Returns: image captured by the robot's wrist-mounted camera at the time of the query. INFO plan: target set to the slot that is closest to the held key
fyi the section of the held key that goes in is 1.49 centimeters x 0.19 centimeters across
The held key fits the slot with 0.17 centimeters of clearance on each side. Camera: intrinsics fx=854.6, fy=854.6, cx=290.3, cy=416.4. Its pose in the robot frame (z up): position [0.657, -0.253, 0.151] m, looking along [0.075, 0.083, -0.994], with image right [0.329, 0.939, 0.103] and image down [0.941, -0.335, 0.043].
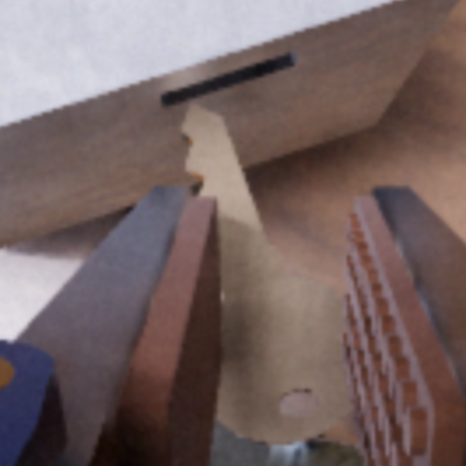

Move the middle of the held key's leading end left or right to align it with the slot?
Right

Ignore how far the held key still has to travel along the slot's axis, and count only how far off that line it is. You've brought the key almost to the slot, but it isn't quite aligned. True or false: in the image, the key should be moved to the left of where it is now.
False

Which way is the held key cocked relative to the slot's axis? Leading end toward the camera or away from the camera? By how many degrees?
Away, 10 deg

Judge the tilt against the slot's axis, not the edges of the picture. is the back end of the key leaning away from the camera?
no

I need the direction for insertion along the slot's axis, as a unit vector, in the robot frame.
[-1.00, 0.00, 0.00]

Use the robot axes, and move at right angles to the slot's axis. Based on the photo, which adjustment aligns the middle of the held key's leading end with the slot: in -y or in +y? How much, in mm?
+y, 5 mm

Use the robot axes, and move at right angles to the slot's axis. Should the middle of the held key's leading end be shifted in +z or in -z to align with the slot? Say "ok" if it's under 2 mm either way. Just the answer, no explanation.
ok

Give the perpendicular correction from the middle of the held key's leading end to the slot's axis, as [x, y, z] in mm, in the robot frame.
[0.0, 5.5, 0.6]

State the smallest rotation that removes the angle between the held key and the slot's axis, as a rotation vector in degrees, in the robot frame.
[0, 9, 1]

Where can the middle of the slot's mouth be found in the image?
(229, 79)

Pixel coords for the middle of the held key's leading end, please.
(193, 105)

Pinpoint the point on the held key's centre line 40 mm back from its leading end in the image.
(293, 398)

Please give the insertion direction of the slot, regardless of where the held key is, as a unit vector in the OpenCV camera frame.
[-0.33, -0.94, -0.07]

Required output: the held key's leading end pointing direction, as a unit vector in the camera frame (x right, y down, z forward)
[-0.32, -0.94, 0.09]

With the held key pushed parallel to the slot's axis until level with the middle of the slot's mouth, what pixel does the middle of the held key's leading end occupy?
(189, 94)

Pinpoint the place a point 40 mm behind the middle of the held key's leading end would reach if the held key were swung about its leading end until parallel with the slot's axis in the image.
(295, 399)
